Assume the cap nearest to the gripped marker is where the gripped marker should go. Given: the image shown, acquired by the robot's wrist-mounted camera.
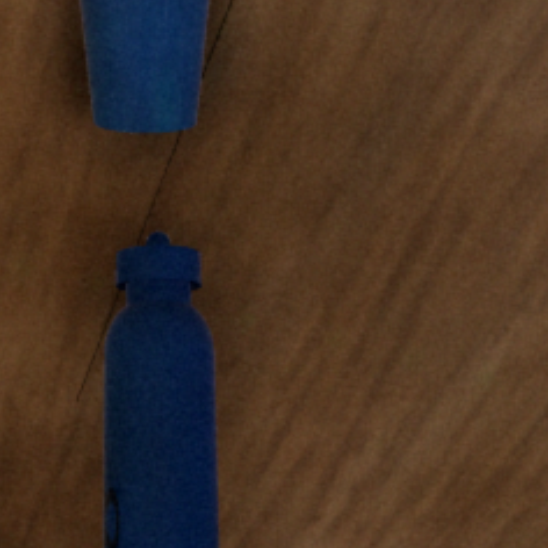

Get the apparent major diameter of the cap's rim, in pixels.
95
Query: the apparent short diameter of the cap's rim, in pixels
18
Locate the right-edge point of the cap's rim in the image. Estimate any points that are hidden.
(192, 123)
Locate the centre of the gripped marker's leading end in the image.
(158, 231)
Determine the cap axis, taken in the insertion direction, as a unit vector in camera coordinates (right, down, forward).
[0.01, -0.84, -0.54]
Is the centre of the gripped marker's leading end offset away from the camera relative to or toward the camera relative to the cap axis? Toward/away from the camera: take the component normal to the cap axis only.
toward
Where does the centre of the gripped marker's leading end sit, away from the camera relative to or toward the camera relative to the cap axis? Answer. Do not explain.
toward
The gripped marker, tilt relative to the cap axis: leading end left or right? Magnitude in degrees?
1° left
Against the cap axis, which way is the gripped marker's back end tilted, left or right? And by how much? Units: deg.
1° right
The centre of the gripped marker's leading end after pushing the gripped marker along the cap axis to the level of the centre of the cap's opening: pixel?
(158, 132)
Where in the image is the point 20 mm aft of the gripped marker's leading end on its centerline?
(159, 364)
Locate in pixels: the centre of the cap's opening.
(145, 123)
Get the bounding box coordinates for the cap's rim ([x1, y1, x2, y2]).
[97, 114, 192, 132]
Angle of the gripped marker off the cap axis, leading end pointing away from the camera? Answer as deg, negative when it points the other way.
32
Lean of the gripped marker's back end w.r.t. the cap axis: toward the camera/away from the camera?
toward
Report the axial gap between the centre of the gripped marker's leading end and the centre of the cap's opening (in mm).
14.1
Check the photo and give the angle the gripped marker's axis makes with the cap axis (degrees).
32
